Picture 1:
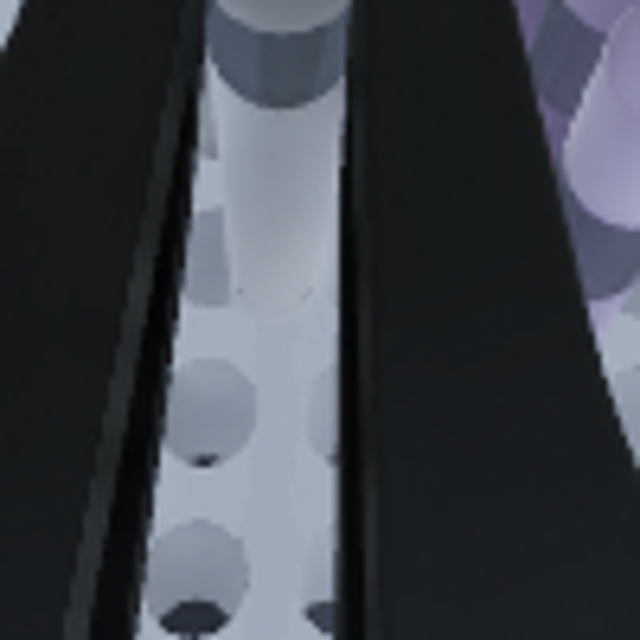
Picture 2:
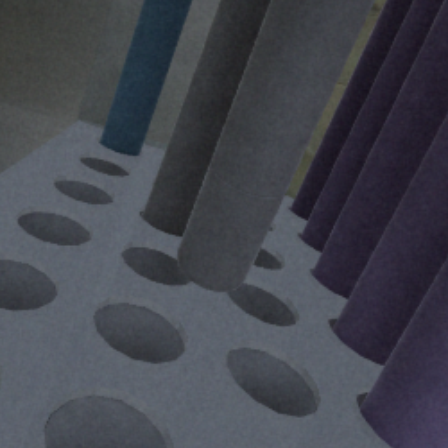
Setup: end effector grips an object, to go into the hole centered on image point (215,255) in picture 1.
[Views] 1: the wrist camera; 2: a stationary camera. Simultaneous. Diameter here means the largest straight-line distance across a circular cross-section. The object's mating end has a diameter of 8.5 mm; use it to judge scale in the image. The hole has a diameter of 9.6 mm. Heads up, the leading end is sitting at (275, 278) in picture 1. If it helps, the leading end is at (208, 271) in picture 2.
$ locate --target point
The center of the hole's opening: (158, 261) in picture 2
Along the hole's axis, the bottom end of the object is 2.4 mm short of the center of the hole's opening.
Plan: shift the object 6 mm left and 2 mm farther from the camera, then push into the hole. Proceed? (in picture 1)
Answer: No. Swing the object's rear end 7.5 deg farther from the camera, pivoting on its leading end. Then make that move, and guide it straight in.
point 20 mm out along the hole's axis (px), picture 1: (218, 190)
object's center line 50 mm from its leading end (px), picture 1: (278, 182)
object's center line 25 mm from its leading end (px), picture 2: (291, 72)
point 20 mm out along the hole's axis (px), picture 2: (214, 112)
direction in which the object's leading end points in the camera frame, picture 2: [-0.28, 0.87, 0.41]
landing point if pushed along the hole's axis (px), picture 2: (201, 288)
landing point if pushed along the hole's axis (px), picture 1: (274, 285)
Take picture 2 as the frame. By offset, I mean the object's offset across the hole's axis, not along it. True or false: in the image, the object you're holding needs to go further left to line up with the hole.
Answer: True
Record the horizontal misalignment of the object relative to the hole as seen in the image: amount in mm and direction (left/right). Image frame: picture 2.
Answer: 6 mm right
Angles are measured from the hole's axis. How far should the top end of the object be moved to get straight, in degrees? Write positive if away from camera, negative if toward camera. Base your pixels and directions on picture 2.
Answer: +7.6°
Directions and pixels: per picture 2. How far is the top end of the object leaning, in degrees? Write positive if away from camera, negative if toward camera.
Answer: -7.6°
